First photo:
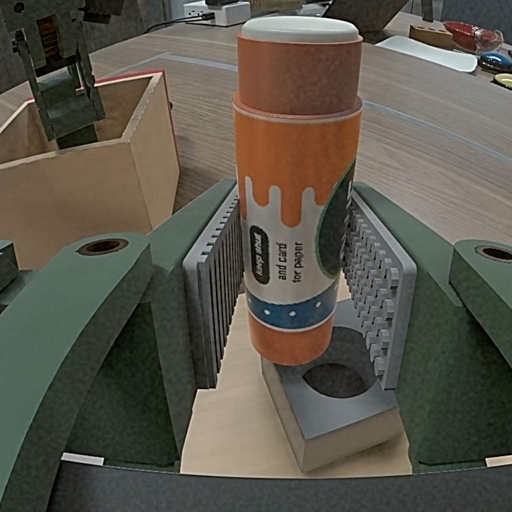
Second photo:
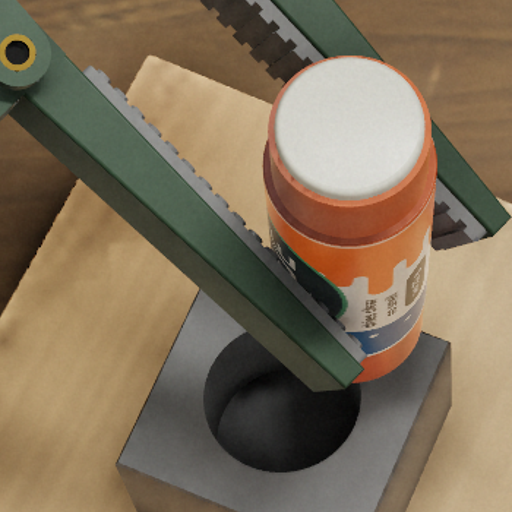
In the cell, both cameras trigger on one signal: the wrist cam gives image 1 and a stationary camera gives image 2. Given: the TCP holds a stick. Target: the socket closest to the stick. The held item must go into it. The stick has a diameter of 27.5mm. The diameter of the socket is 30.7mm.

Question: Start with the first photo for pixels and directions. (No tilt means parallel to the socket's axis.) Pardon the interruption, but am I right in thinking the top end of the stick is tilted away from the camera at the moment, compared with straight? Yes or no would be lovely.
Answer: Yes
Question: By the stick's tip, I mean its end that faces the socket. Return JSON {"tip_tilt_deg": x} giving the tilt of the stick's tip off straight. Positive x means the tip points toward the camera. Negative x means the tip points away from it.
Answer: {"tip_tilt_deg": 3.9}
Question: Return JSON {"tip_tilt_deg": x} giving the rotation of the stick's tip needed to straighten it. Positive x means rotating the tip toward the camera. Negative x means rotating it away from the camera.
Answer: {"tip_tilt_deg": -3.9}
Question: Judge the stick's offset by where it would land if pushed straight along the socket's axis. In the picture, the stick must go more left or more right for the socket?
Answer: More right
